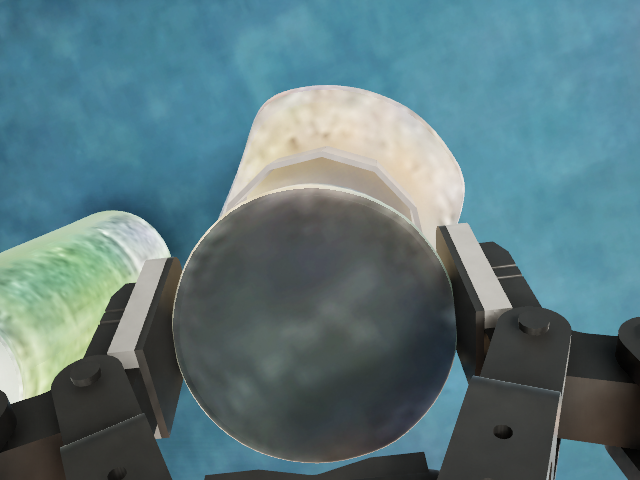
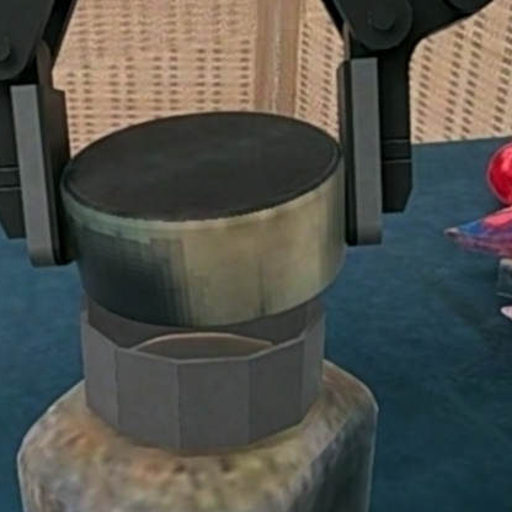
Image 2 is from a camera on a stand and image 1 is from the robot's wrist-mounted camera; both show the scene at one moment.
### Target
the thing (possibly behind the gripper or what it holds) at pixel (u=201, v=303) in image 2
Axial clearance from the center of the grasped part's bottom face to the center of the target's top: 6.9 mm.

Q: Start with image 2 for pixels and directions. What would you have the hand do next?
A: Tilt the grasped part's tail end 5° right and 5° to the far side, pivoting on its leading end. Shift the grasped part 2.4 mm left and 9.8 mm to the near side. Then guide it straight on.
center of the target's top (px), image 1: (320, 259)
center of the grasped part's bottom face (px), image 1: (315, 304)
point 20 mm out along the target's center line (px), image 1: (314, 279)
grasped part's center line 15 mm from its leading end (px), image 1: (314, 318)
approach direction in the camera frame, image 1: [0.08, -0.21, 0.98]
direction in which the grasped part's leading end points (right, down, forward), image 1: [0.00, -0.11, 0.99]
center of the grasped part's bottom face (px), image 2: (211, 258)
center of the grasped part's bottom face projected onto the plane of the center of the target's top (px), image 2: (211, 285)
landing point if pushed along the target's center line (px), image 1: (317, 296)
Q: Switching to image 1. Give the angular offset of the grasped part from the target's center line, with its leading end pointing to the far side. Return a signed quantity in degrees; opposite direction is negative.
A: 6
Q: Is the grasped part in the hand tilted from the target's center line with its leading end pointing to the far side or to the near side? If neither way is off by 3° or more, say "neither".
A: far side
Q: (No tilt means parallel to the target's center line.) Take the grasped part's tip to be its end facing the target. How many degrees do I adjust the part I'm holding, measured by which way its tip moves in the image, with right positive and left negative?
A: 3°
